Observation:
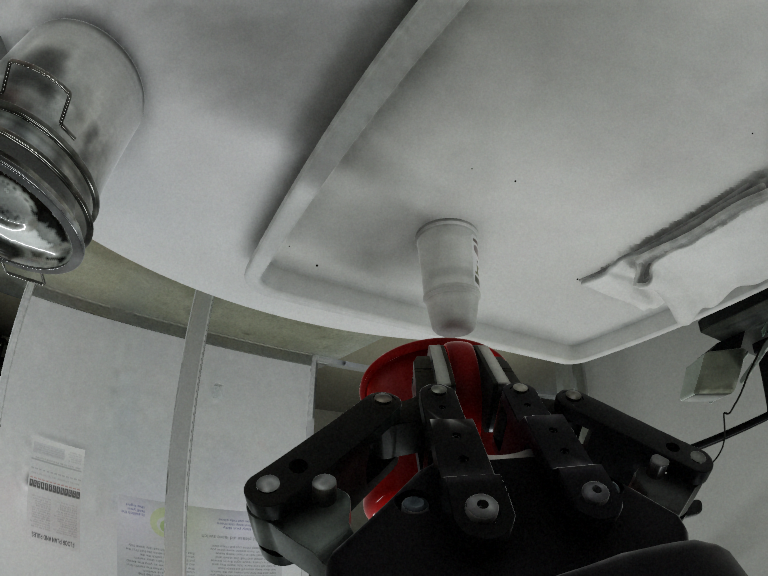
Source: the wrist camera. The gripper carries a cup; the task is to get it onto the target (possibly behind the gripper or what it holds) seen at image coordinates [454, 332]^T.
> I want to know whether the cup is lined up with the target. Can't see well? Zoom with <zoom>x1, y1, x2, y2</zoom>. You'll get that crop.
<zoom>300, 320, 530, 550</zoom>
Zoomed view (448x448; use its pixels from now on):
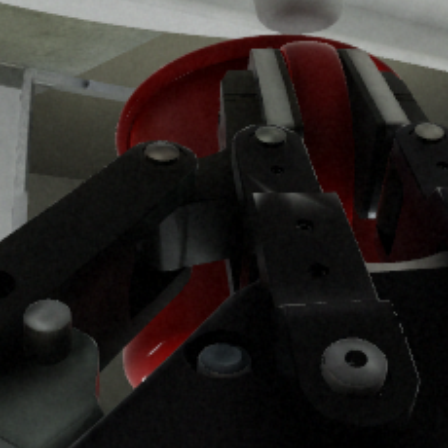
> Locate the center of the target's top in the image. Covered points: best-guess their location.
(300, 24)
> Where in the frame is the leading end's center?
(266, 135)
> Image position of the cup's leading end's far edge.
(275, 212)
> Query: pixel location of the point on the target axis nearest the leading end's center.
(305, 132)
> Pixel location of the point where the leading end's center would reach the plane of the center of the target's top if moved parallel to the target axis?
(262, 28)
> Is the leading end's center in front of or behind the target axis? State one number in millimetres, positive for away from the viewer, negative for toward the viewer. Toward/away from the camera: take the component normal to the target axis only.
+1
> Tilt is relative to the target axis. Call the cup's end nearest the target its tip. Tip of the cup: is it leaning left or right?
Left.
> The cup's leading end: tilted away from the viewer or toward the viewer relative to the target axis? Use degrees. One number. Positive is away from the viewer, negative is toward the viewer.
+27
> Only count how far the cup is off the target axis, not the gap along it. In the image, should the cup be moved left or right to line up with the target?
Right
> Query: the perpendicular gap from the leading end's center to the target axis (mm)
12 mm
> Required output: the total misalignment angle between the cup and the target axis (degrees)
27°
